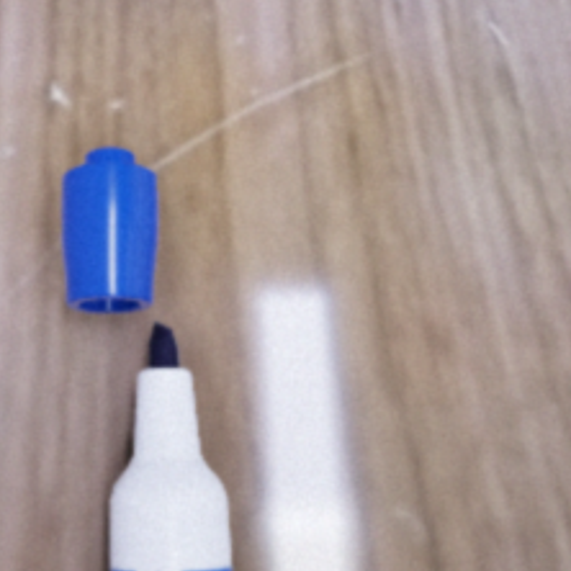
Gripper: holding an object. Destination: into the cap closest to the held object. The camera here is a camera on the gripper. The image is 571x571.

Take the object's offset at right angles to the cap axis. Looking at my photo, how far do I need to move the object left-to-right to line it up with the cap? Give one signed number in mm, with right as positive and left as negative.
-9 mm
